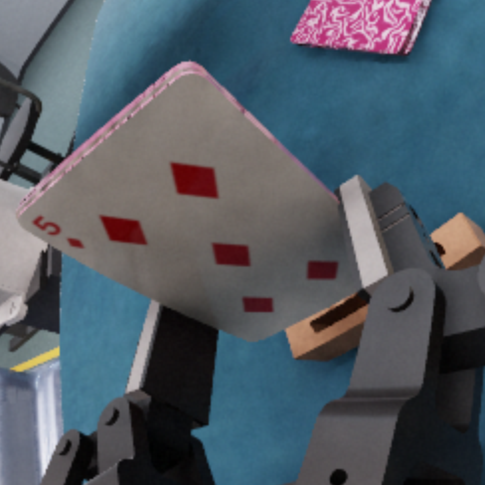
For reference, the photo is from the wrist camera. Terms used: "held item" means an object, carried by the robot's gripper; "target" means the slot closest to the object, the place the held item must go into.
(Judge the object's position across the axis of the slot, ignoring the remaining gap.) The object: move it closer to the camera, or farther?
Closer
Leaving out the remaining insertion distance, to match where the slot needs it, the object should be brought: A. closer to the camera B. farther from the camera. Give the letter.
A
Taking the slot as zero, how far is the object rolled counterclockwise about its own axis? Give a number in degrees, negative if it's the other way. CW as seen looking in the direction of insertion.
-0.1
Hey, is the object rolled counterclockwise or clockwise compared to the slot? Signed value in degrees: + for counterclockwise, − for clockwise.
-0.1
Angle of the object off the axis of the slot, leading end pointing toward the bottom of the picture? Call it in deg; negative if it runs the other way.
9.9
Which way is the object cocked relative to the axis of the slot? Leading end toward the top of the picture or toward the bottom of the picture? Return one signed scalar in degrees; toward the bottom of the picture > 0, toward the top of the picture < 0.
9.9
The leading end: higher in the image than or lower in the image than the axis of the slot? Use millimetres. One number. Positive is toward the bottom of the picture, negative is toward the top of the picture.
8
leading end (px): [322, 303]
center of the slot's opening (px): [373, 291]
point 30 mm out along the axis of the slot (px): [324, 278]
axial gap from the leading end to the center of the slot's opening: 25 mm
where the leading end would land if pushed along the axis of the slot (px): [364, 311]
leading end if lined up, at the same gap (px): [333, 280]
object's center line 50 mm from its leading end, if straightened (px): [196, 270]
